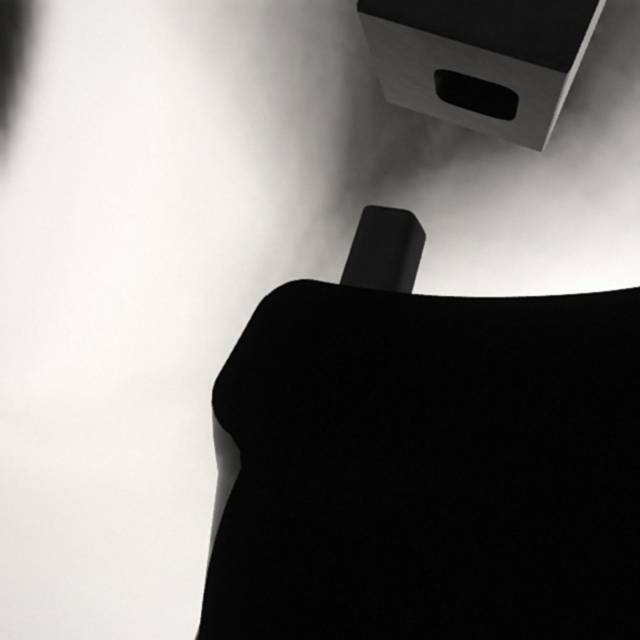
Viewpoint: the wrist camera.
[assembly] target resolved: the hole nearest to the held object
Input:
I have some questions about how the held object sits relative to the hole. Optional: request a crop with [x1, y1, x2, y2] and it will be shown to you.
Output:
[300, 10, 630, 340]
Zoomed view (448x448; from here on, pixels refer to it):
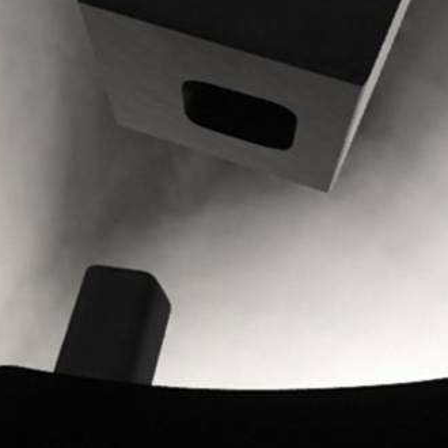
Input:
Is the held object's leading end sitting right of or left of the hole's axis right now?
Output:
Left
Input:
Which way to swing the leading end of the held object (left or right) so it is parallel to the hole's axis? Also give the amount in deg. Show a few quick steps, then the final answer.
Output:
Leading end at (132, 281)
10 mm back along its center line: (106, 370)
If it were straight, that would be at (96, 369)
The difference has a component of 9.8 px right
At about 9.48 px/mm, that's 9.8 / 9.48 = 1.0 mm
Its rear end leans asin(1.0 / 10) = 6° that way, so its leading end points left
Final answer: Right, 6°
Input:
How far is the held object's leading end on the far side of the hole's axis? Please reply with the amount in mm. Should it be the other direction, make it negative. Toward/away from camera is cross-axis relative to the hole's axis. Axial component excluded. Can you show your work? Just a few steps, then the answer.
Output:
Leading end at (132, 281), hole at (238, 116)
Gap along the axis ≈ 16.8 mm
Pushed straight in, it lands at (193, 133)
Its miss has a component of 31.8 px away from the camera
Scale that way ≈ 3.45 px/mm
Offset = 31.8 / 3.45 = 9.2 mm
Final answer: 9.2
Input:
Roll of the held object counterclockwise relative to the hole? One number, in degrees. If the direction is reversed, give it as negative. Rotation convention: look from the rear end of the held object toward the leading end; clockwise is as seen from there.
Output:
13
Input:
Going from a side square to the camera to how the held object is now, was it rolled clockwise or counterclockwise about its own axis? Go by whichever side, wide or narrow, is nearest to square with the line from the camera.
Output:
Counterclockwise
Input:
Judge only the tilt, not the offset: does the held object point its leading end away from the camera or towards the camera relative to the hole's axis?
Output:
Away
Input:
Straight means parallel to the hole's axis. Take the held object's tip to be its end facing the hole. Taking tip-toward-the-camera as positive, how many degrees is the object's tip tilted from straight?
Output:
-8 degrees
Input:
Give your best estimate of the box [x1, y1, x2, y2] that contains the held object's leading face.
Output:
[88, 261, 174, 300]
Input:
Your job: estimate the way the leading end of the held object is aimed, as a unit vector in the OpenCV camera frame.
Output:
[0.29, -0.95, 0.11]
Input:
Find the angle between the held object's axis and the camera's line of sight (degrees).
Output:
74°
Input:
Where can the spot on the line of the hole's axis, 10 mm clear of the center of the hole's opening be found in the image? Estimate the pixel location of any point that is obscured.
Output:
(197, 214)
